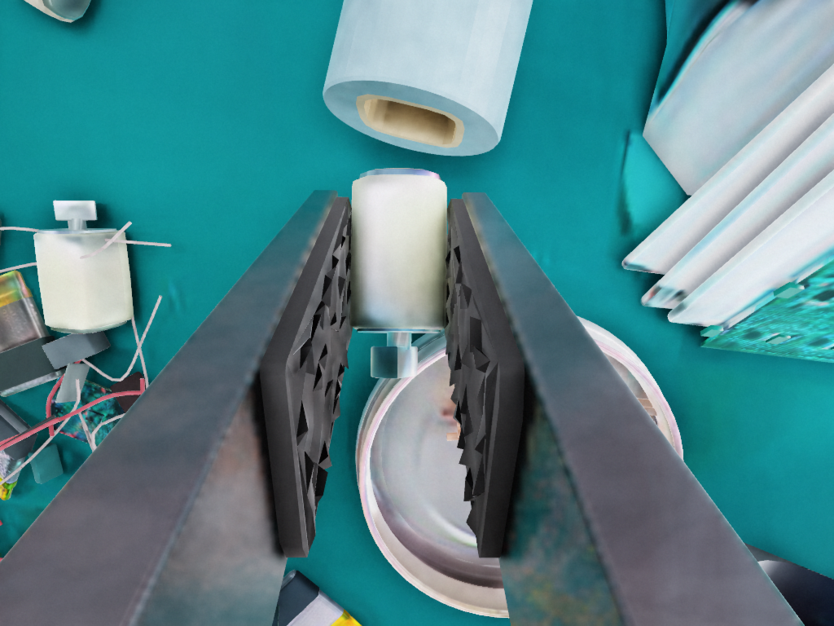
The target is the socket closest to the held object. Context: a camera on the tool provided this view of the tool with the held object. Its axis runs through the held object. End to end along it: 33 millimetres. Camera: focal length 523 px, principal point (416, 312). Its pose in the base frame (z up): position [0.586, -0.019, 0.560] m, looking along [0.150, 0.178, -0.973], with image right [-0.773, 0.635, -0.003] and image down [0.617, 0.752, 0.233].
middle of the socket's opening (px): (411, 123)
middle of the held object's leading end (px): (400, 179)
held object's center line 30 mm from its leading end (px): (398, 359)
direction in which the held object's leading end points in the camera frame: [0.01, -1.00, 0.06]
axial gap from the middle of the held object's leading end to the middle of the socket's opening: 0.0121 m
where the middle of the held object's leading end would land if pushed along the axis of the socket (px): (416, 109)
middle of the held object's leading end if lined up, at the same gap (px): (396, 188)
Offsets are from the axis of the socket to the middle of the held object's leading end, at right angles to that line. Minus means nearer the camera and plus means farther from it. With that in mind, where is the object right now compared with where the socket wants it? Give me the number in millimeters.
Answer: -7.6 mm
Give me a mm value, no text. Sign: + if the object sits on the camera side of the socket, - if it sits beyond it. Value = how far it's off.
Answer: 7.6
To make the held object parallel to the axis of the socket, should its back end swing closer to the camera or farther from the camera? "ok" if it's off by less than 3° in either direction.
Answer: farther
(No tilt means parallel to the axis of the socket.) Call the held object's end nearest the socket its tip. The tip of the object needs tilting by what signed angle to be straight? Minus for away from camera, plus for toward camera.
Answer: +5°
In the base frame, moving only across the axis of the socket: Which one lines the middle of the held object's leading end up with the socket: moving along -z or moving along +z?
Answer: -z
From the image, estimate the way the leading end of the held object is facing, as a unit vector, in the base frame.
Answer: [-0.61, -0.74, -0.29]
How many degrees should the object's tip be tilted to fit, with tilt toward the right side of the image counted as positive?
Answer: 12°
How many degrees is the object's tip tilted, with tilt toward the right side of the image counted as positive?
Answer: -12°
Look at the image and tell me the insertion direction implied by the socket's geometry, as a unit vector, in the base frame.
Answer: [-0.78, -0.59, -0.22]
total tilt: 14°
